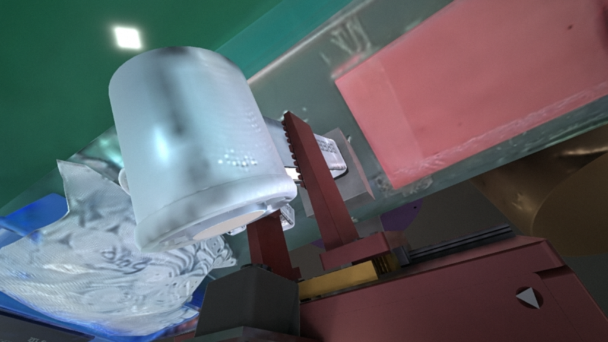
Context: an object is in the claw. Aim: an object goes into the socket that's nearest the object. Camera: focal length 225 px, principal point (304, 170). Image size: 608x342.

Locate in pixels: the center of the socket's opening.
(328, 165)
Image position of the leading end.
(326, 161)
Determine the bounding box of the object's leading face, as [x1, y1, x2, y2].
[305, 137, 349, 185]
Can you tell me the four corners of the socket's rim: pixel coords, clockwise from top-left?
(308, 157), (337, 143), (350, 173), (319, 187)
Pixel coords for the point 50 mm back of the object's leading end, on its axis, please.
(297, 157)
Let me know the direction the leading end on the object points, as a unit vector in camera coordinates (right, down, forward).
[0.48, 0.01, 0.88]
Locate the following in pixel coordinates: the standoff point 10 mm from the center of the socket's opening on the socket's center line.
(324, 161)
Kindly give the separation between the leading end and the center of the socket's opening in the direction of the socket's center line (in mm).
11.4 mm
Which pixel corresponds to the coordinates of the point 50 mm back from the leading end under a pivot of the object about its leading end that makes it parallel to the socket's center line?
(301, 137)
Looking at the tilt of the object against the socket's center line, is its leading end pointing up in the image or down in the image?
Up
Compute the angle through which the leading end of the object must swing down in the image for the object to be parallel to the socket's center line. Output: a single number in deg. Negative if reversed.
+16
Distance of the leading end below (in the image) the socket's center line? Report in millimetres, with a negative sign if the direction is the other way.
+0.9
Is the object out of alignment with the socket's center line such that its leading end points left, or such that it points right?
Right
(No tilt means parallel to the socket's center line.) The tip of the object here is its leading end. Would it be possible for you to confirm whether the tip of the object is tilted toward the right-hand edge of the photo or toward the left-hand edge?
It is tilted toward the right-hand edge.
